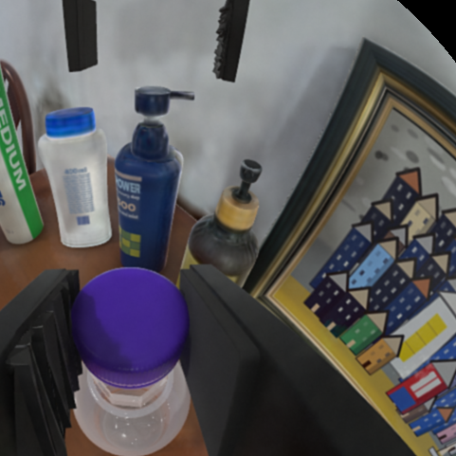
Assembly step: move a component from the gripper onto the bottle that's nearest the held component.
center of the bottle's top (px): [129, 362]
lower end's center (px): [130, 340]
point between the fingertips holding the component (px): [129, 314]
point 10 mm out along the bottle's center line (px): [129, 350]
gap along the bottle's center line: 4.9 mm
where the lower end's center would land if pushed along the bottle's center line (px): [130, 346]
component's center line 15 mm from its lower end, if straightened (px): [129, 317]
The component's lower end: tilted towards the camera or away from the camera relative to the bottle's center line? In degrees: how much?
towards, 2.7 degrees
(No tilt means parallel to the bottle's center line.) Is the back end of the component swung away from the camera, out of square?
Yes
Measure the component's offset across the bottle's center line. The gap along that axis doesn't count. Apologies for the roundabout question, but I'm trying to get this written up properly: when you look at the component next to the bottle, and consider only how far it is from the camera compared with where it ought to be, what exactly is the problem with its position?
It's too far from the camera
